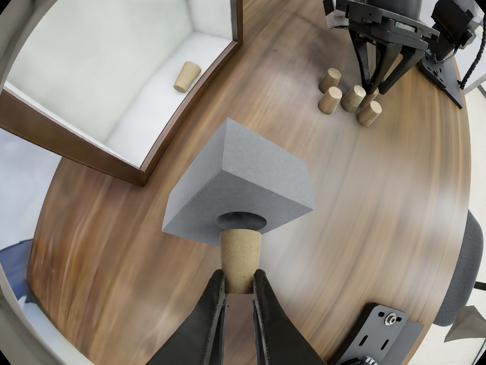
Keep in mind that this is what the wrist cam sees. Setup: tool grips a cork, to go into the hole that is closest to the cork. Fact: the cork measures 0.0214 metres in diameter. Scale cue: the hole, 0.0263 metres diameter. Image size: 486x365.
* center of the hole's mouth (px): (241, 223)
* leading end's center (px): (240, 234)
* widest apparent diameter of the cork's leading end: 41 px
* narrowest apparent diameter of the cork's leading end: 11 px
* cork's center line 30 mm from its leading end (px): (239, 292)
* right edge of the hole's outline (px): (266, 223)

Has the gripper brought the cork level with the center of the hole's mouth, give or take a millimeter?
no
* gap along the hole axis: 4.9 mm
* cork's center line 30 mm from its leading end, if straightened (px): (238, 292)

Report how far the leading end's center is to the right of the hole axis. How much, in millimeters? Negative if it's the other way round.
-0.2

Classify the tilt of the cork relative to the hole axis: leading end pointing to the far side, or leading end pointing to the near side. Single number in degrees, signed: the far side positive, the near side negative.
-6

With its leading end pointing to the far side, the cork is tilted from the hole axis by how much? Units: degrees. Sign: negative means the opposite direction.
-6

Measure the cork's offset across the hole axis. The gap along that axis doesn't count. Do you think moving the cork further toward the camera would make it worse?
No
